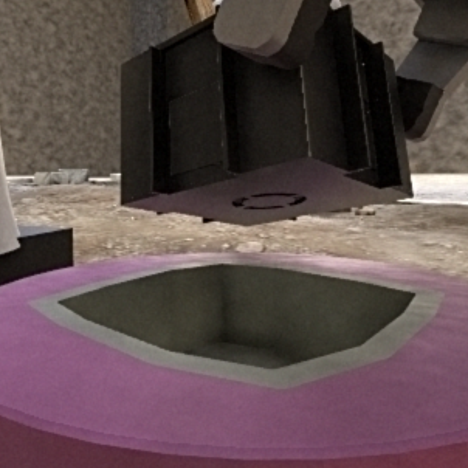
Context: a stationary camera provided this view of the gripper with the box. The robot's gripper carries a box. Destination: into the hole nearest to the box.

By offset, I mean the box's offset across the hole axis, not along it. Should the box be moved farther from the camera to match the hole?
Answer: No
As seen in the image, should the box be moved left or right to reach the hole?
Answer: Left
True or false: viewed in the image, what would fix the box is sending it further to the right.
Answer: False
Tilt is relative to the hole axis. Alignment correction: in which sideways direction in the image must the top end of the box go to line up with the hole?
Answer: Right
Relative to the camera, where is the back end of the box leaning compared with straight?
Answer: Away from the camera
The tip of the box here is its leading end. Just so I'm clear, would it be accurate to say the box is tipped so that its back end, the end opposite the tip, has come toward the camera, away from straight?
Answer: No
